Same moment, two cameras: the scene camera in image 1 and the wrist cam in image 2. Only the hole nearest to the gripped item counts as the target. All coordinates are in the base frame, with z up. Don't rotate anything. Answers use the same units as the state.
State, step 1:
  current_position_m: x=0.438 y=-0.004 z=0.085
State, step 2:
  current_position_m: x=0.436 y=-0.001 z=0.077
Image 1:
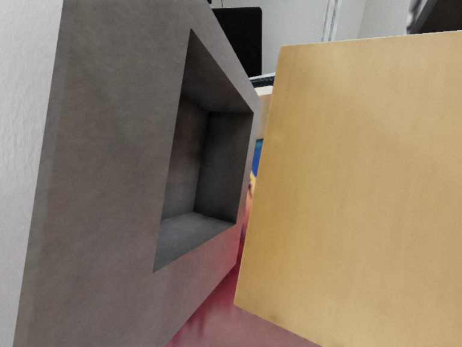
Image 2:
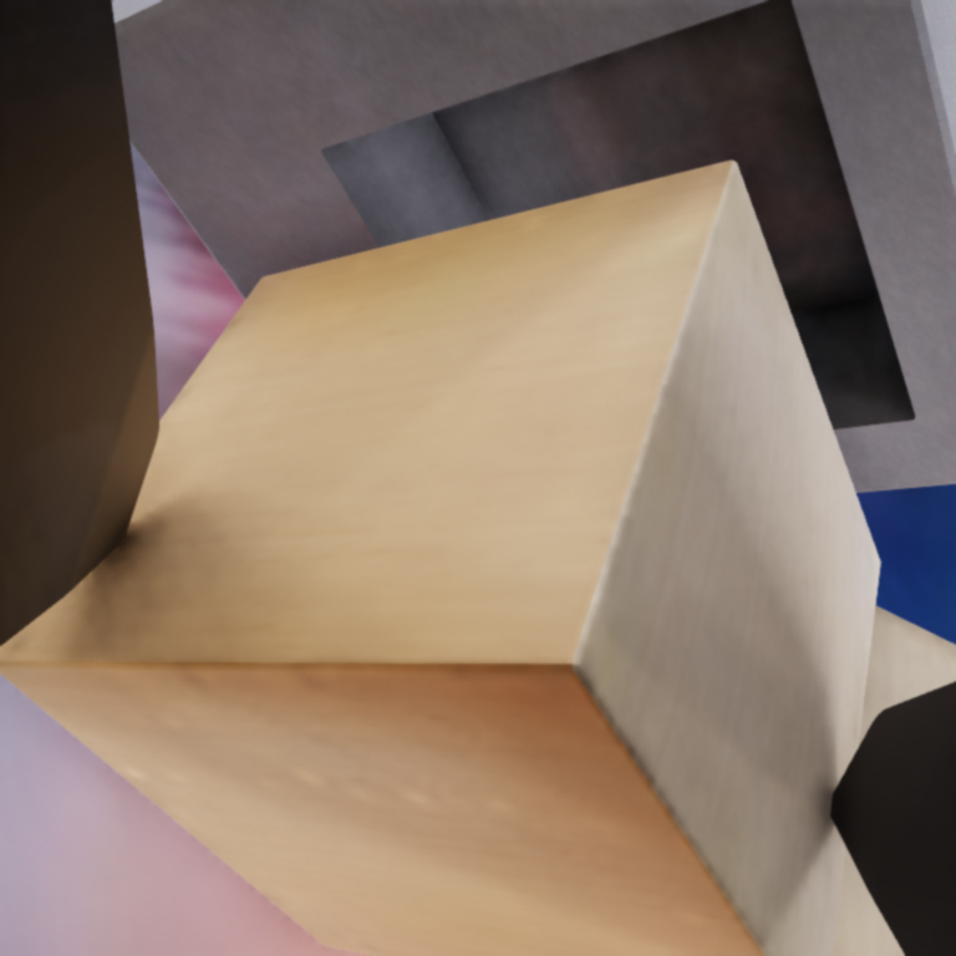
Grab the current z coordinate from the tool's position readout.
0.077

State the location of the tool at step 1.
x=0.438 y=-0.004 z=0.085
